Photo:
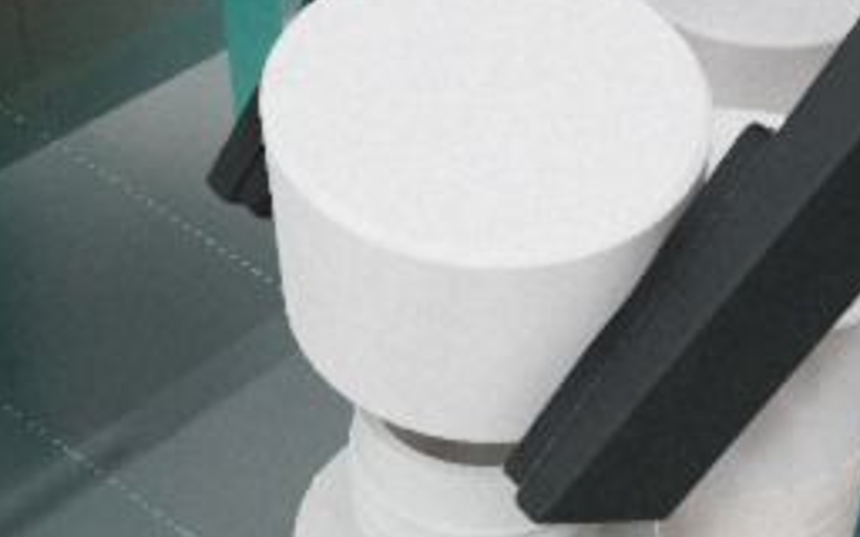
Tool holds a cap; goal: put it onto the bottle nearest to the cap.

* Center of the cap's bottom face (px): [490, 283]
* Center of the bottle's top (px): [483, 383]
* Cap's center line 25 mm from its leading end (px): [492, 104]
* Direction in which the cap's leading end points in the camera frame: [-0.16, 0.57, 0.80]
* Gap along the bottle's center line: 9.6 mm
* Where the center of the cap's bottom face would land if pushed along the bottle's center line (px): [488, 351]

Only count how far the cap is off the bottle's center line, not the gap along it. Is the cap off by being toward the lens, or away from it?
Away from the lens, 4.9 mm.

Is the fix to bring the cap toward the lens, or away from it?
Toward the lens, 4.9 mm.

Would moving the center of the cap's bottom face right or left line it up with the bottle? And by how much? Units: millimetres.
Left, 0.4 mm

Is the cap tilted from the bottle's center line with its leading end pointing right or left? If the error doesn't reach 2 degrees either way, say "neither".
neither

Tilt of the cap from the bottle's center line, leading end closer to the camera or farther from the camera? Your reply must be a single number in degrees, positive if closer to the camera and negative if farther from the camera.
-7.8

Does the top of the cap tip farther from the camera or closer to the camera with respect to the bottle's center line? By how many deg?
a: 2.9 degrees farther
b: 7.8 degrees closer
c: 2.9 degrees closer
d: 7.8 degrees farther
b
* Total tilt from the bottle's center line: 7.8 degrees
